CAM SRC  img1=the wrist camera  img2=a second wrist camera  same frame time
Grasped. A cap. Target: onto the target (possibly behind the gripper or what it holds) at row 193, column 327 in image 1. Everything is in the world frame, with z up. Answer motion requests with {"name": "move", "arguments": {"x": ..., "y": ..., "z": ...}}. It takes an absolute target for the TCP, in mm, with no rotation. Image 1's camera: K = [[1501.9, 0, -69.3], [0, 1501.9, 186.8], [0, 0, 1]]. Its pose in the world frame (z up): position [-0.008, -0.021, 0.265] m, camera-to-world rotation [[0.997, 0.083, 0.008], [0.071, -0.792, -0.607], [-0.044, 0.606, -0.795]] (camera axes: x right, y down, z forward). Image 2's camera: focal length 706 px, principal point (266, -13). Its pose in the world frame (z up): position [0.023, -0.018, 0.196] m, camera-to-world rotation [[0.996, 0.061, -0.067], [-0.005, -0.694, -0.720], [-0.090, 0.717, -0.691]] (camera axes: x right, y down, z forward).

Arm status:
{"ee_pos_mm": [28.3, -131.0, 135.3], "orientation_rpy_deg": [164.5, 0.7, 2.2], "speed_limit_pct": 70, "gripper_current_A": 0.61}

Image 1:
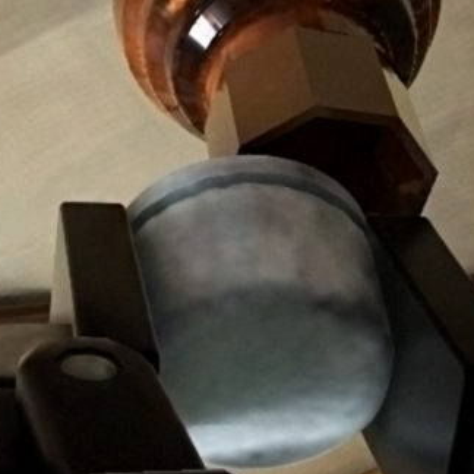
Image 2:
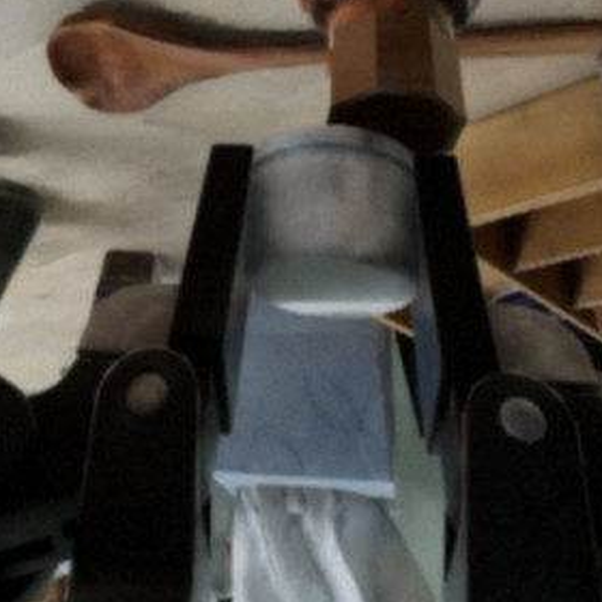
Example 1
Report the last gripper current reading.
0.61 A

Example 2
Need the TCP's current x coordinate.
28.3
